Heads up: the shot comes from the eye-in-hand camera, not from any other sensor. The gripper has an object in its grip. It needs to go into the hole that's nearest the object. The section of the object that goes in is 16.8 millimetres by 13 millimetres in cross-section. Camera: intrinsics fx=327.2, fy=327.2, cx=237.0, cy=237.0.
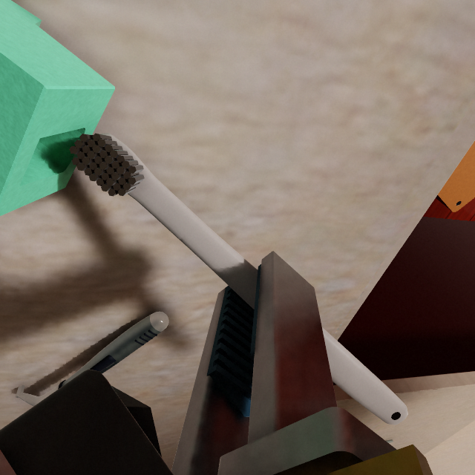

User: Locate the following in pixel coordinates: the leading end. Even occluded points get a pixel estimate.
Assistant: (82, 138)
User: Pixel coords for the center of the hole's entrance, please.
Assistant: (55, 155)
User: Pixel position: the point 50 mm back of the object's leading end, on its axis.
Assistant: (202, 245)
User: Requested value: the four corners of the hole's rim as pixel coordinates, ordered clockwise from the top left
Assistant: (40, 136), (88, 127), (66, 170), (18, 188)
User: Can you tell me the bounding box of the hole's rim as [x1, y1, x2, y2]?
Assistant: [18, 127, 88, 188]
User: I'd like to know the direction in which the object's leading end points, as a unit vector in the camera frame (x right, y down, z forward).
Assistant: [-0.71, -0.66, -0.23]
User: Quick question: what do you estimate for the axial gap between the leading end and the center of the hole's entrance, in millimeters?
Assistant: 1.2 mm
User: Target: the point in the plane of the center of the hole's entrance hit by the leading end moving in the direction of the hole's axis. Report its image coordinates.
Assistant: (79, 136)
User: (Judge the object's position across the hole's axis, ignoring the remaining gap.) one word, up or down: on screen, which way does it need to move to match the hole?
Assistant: down
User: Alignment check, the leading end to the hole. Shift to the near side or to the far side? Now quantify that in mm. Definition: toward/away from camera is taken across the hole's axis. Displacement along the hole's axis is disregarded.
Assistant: near side, 4.5 mm
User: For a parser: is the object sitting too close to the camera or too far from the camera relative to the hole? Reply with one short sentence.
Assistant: It is too far from the camera.
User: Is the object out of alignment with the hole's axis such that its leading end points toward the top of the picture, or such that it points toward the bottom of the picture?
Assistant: up
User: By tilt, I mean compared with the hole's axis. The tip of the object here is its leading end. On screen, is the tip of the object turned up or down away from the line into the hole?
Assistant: up
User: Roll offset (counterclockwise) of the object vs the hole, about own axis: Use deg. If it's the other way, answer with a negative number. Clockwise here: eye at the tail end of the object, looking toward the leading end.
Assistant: -15
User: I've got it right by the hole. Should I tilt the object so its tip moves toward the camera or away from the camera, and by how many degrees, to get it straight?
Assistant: Tip away from the camera, 6°
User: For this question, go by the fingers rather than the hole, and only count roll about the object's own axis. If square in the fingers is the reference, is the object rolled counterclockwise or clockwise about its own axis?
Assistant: clockwise
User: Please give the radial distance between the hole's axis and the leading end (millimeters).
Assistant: 10.0 mm
